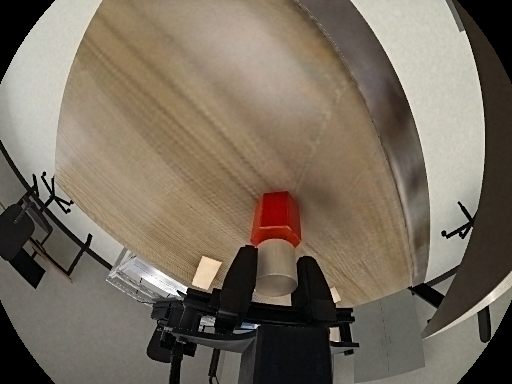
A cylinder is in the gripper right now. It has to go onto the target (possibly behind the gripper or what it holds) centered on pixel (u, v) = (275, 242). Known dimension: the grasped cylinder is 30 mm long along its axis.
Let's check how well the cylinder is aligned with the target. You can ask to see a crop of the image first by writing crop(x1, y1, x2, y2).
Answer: crop(200, 190, 330, 320)
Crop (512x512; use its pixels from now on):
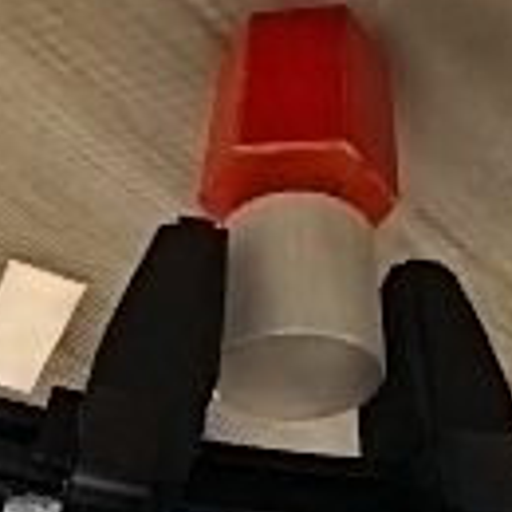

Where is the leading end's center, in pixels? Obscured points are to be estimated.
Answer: [296, 245]

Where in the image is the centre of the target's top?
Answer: [296, 207]

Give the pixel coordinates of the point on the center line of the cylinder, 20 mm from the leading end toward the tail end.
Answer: [295, 332]

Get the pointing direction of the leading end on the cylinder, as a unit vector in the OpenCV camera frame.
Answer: [0.08, -0.51, 0.85]

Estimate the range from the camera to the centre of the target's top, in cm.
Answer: 15.3 cm

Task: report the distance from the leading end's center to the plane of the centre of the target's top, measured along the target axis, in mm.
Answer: 12

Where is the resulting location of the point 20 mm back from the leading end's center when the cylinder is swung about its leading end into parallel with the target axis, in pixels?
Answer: [290, 339]

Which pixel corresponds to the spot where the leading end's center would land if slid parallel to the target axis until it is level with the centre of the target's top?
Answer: [299, 194]

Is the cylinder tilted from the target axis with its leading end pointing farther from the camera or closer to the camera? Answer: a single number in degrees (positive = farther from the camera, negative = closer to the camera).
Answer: +8

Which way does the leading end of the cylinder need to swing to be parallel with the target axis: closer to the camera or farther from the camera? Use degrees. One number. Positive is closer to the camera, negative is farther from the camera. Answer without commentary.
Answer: +8

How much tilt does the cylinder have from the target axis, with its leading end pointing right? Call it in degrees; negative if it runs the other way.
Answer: -2

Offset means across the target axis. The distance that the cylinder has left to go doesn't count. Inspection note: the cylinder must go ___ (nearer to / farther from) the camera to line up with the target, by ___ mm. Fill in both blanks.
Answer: Farther from, 4 mm

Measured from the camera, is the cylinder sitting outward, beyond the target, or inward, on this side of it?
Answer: Inward
